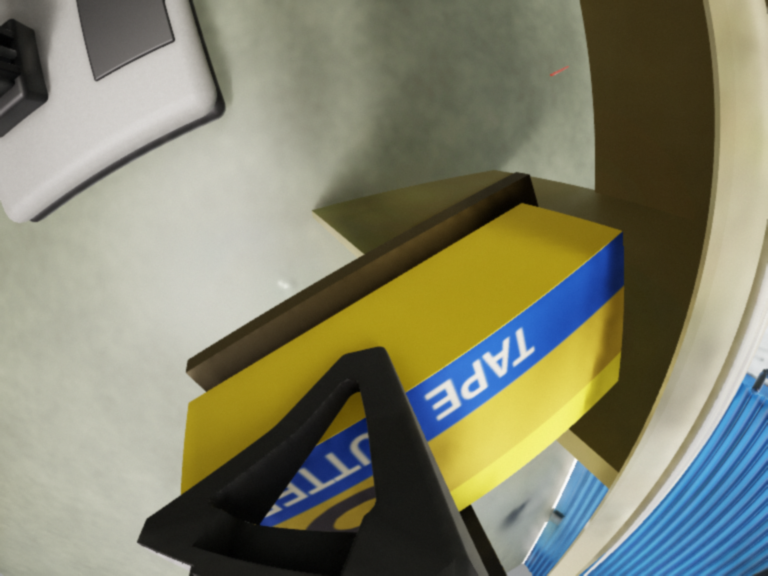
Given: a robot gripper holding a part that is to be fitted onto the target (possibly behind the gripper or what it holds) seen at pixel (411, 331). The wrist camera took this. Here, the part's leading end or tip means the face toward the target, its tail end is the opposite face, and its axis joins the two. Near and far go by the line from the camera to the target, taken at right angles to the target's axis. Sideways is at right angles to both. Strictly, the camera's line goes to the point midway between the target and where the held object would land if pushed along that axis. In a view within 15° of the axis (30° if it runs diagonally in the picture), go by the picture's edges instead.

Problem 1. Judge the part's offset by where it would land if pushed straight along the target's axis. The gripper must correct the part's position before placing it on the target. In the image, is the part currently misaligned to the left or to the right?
To the left

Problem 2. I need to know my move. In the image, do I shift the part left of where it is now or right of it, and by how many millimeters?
Right of it, 15.1 mm

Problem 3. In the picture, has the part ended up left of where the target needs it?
Yes

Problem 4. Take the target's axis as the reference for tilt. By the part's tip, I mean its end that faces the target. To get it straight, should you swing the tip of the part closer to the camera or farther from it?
closer

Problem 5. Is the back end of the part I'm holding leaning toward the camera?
Yes.

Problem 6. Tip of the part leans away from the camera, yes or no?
Yes

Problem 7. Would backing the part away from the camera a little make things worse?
Yes

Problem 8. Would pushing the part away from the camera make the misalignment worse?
Yes

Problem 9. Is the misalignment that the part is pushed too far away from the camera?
Yes
